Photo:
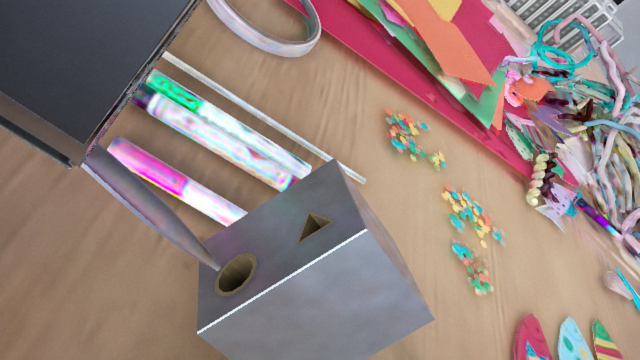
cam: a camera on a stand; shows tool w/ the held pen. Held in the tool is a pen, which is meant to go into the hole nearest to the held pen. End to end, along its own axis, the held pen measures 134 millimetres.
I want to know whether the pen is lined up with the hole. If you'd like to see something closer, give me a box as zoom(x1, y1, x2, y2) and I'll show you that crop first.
zoom(110, 190, 260, 340)
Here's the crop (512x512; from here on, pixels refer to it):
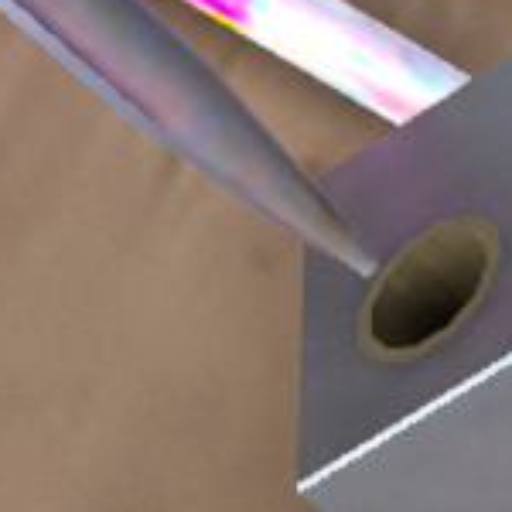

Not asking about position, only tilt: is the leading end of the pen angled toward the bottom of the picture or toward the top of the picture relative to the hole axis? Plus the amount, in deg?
1 deg up

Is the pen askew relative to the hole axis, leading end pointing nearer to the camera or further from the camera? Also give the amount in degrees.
0 deg

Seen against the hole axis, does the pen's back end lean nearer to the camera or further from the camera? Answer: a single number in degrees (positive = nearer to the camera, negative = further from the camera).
0

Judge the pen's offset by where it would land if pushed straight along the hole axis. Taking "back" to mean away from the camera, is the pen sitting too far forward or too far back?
too far forward

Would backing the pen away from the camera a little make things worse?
No

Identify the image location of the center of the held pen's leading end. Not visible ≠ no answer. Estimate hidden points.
(369, 267)

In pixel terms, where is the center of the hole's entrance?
(428, 286)

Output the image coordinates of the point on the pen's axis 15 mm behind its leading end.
(238, 151)

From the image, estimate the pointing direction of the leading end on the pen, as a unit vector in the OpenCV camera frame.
[0.53, 0.67, 0.52]

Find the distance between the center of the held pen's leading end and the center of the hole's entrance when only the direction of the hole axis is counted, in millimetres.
6.3

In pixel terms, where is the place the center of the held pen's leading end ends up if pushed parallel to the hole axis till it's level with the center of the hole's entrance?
(418, 313)

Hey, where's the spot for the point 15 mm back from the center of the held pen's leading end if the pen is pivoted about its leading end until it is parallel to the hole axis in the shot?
(241, 149)

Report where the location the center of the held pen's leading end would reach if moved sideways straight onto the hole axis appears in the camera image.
(380, 241)
